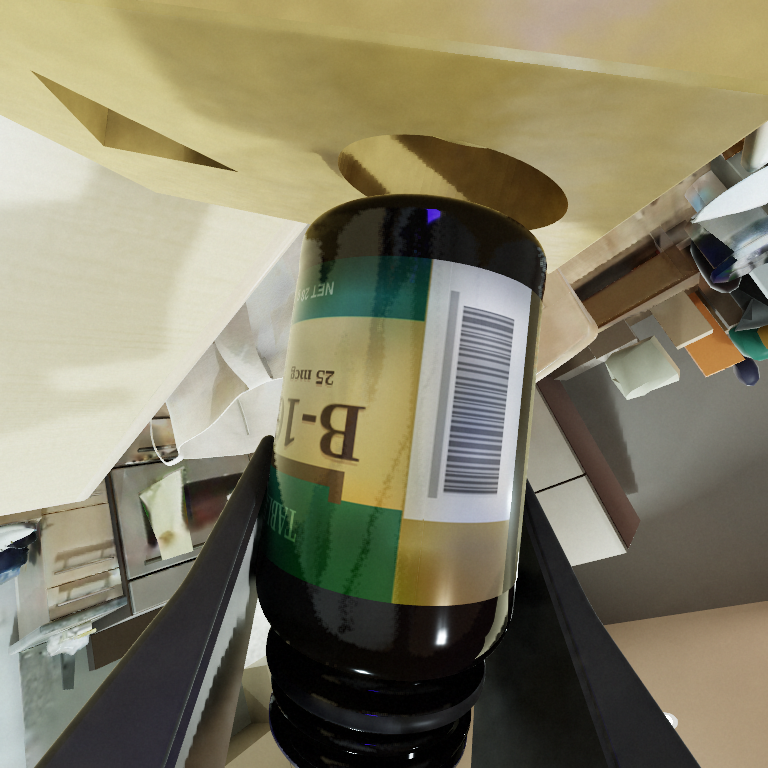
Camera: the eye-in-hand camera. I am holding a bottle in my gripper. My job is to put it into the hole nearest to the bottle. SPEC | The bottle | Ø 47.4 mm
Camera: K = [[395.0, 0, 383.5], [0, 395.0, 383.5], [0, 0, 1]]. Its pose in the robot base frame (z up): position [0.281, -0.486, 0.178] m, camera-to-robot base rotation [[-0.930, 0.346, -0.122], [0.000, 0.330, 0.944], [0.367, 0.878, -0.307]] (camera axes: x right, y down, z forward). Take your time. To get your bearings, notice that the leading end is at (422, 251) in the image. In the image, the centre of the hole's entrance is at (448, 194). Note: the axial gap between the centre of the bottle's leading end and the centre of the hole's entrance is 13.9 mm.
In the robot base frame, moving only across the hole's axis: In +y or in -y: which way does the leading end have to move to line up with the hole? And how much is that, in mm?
+y, 5.9 mm

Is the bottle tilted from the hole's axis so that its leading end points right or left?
Left

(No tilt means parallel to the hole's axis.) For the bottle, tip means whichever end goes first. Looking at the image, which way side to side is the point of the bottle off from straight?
Left

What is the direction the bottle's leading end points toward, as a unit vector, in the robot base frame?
[-0.47, -0.26, -0.85]

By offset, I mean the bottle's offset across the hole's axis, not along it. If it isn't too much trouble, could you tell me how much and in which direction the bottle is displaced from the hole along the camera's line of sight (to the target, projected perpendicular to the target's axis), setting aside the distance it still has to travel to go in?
6.5 mm toward the camera

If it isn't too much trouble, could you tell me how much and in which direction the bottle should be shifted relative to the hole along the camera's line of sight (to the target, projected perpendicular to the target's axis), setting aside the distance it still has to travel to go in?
6.5 mm away from the camera

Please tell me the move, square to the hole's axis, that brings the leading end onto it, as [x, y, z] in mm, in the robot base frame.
[-3.4, 5.9, -1.2]

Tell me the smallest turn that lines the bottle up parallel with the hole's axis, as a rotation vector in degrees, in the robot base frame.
[-12, 7, 4]

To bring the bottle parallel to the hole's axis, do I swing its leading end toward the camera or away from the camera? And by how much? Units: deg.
Toward, 13°

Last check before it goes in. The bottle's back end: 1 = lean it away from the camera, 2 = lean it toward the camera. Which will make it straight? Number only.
1
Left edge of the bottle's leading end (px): (311, 239)
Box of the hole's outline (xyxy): [337, 134, 567, 231]
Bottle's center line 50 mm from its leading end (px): (392, 501)
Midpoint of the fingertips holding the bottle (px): (397, 467)
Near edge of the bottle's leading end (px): (431, 186)
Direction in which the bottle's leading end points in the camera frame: [0.12, -0.99, 0.08]
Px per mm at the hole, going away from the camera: 1.6
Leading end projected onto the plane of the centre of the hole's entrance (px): (439, 180)
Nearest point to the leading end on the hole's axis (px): (432, 260)
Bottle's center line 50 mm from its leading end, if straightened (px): (367, 480)
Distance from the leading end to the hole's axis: 6.9 mm
